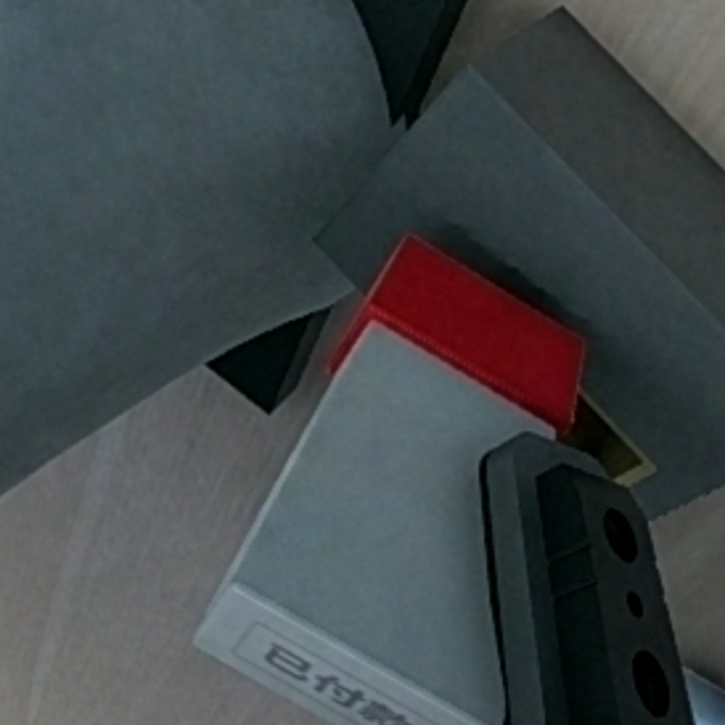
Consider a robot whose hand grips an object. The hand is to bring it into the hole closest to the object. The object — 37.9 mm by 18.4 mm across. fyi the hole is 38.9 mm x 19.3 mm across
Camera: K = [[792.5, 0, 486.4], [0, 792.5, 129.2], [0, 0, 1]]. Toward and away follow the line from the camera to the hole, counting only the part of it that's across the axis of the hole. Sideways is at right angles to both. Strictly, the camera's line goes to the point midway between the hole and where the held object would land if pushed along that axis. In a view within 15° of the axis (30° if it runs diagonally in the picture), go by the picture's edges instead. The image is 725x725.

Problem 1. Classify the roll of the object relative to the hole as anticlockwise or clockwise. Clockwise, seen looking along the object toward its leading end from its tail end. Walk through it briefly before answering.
Across its leading end, its midline runs from (386, 264) to (560, 369)
Matched to the hole, that would run from (395, 254) to (550, 378)
So it's rolled about 9° anticlockwise
So: Anticlockwise

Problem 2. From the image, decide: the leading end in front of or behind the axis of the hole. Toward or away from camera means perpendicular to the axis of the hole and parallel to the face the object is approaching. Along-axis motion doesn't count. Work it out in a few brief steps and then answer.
Leading end at (474, 317), hole at (544, 409)
Gap along the axis ≈ 10.3 mm
Pushed straight in, it lands at (496, 289)
Its miss has a component of 70.2 px toward the viewer
Scale that way ≈ 3.78 px/mm
Offset = 70.2 / 3.78 = 18.6 mm
So: In front

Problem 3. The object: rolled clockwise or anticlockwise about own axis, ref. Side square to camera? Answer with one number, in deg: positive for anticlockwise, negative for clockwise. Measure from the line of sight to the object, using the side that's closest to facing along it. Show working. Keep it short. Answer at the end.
Across its leading end, its midline runs from (386, 264) to (560, 369)
Square to the camera, that would run from (379, 281) to (571, 353)
So it's rolled about 14° clockwise
So: -14

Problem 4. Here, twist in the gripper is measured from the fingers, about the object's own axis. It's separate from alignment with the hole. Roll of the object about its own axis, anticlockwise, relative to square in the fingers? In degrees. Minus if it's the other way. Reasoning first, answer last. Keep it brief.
Across its leading end, its midline runs from (386, 264) to (560, 369)
Square in the fingers, that would run from (402, 247) to (542, 384)
So it's rolled about 16° anticlockwise
So: 16

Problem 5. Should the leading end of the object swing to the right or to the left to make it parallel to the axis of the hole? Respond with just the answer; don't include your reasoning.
Right

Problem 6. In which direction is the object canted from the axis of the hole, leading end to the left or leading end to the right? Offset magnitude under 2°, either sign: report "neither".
Left

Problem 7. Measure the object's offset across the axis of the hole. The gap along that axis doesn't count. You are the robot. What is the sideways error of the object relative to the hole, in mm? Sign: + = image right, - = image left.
-20.8 mm

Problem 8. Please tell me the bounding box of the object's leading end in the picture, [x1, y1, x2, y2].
[366, 230, 587, 398]

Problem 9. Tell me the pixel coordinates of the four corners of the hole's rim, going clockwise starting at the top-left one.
(451, 361), (506, 316), (644, 462), (580, 498)

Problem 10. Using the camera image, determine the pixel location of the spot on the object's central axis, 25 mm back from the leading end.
(438, 418)

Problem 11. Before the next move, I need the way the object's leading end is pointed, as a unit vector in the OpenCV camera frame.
[0.21, -0.43, 0.88]
